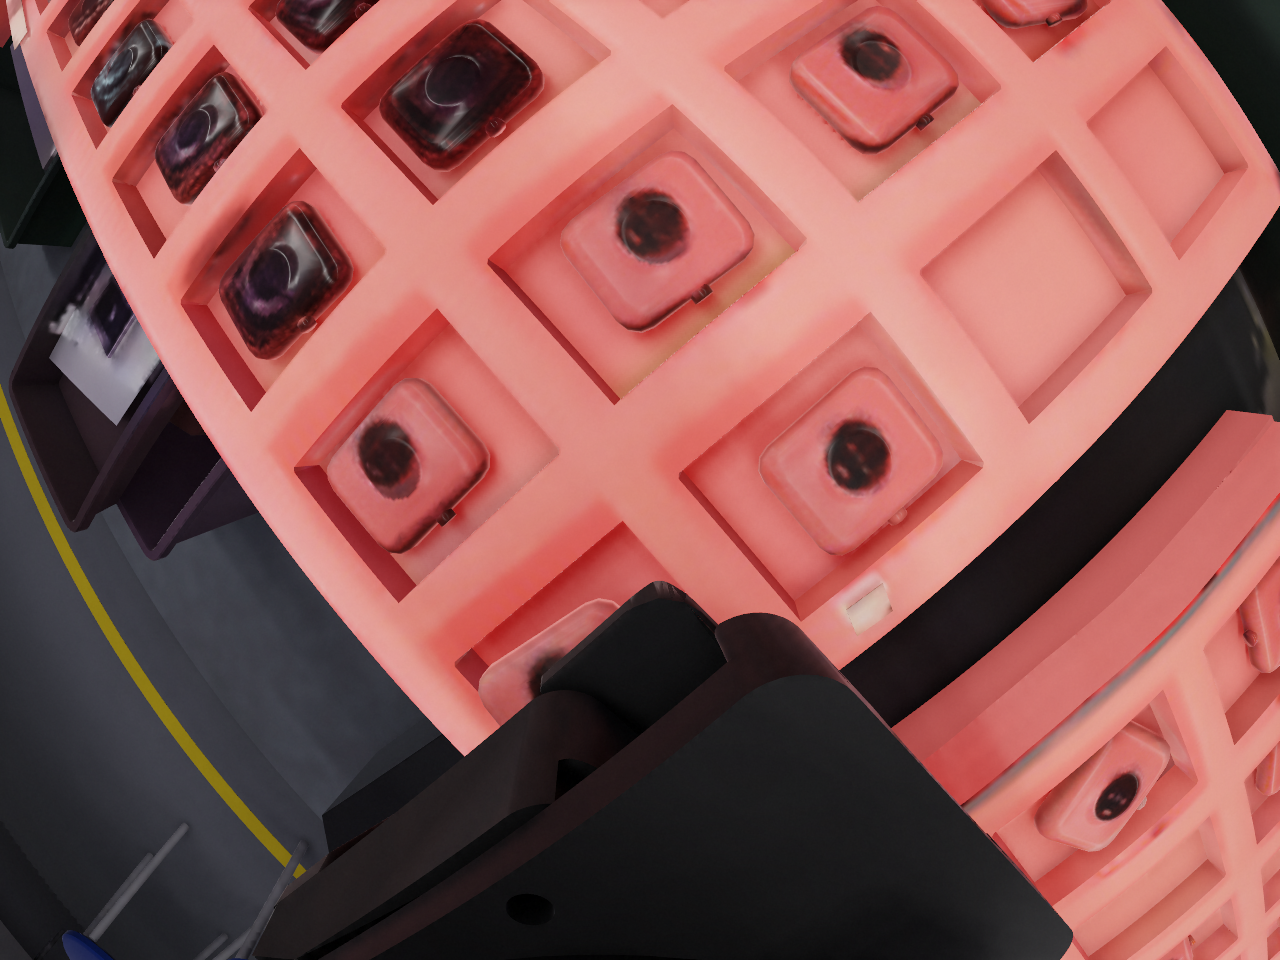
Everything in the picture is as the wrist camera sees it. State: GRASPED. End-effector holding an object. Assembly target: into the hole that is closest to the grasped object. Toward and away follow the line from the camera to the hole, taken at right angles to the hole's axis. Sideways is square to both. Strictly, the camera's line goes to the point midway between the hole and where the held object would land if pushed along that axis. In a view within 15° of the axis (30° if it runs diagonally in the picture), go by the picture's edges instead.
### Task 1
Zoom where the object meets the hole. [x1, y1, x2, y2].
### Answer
[310, 380, 880, 950]
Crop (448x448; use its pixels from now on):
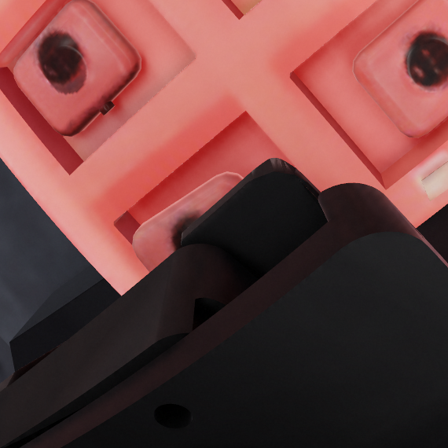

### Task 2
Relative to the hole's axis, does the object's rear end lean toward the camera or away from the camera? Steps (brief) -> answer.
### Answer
Leading end at (212, 242)
10 mm back along its center line: (209, 255)
If it were straight, that would be at (206, 256)
The difference has a component of 2.5 px toward the camera
At about 2.91 px/mm, that's 2.5 / 2.91 = 0.9 mm
Its rear end leans asin(0.9 / 10) = 5° that way, so its leading end points away from the camera
=> toward

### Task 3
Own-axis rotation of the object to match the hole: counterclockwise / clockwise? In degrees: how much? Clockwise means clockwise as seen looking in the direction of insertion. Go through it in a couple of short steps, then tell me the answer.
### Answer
Across its leading end, its midline runs from (179, 198) to (244, 282)
Matched to the hole, that would run from (174, 202) to (249, 279)
So it's rolled about 6° clockwise
=> 6 degrees counterclockwise

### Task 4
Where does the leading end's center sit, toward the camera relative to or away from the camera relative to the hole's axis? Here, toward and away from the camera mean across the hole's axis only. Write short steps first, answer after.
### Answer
Leading end at (212, 242), hole at (223, 224)
Gap along the axis ≈ 8.7 mm
Pushed straight in, it lands at (216, 230)
Its miss has a component of 7.5 px away from the camera
Scale that way ≈ 2.72 px/mm
Offset = 7.5 / 2.72 = 2.8 mm
=> away

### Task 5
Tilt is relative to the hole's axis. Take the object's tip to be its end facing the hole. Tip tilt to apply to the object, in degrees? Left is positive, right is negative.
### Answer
-4°
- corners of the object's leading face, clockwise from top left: (127, 231), (234, 162), (298, 249), (193, 311)
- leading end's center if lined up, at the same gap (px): (219, 236)
